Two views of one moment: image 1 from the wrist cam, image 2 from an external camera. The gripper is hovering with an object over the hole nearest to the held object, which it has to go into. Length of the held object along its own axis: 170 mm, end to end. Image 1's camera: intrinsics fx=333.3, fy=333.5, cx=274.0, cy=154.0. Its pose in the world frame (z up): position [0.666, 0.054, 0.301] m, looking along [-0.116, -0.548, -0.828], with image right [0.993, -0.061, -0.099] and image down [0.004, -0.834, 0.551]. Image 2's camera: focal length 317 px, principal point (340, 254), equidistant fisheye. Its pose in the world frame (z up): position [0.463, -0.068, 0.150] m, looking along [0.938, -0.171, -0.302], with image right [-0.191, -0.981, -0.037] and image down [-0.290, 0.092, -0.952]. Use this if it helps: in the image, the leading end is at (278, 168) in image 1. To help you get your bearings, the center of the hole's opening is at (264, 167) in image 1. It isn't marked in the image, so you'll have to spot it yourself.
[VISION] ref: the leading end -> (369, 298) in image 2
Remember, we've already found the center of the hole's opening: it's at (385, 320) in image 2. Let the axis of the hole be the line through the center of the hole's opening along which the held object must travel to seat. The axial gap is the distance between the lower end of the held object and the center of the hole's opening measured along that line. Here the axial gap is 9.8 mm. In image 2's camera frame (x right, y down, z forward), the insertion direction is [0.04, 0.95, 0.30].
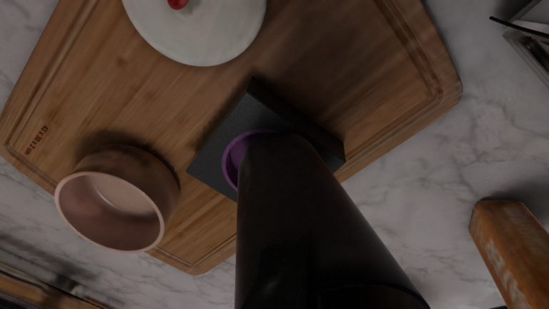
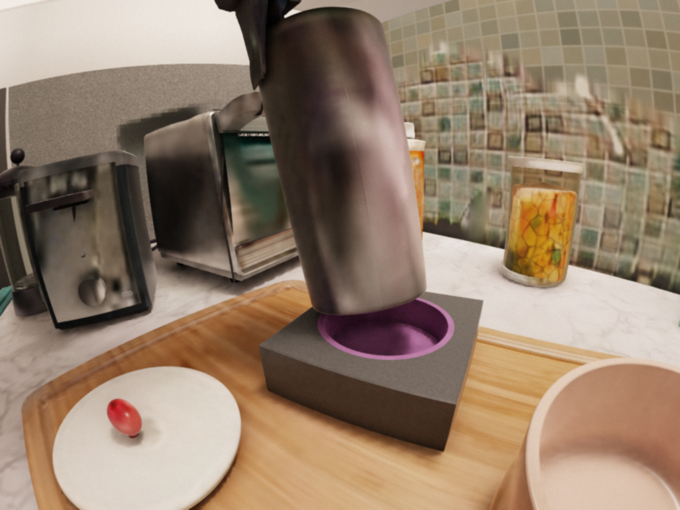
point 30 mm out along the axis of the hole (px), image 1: (260, 188)
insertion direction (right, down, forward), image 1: [0.10, -0.55, 0.83]
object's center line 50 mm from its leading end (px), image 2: (354, 218)
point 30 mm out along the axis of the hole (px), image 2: (386, 274)
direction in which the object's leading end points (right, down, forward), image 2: [0.18, 0.98, 0.08]
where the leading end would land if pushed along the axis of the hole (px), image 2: (369, 311)
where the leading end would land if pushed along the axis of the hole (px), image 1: (279, 162)

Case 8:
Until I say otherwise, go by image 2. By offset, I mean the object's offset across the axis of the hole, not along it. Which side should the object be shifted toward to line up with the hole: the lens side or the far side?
the lens side

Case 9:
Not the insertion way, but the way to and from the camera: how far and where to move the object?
10.9 mm closer to the camera

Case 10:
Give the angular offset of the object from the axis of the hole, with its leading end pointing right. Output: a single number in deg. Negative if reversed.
10

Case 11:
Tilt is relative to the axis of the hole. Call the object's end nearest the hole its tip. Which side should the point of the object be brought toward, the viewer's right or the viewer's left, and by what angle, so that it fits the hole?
The viewer's left, 10°

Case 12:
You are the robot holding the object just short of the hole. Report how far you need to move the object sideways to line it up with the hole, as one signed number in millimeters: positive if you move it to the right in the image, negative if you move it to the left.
+10.2 mm

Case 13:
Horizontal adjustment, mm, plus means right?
10.2 mm

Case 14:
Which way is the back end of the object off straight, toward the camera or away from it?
Away from the camera, by 12°.

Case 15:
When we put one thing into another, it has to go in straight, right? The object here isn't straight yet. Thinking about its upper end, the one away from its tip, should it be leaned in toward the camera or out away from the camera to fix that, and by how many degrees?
In toward the camera, 12 degrees.
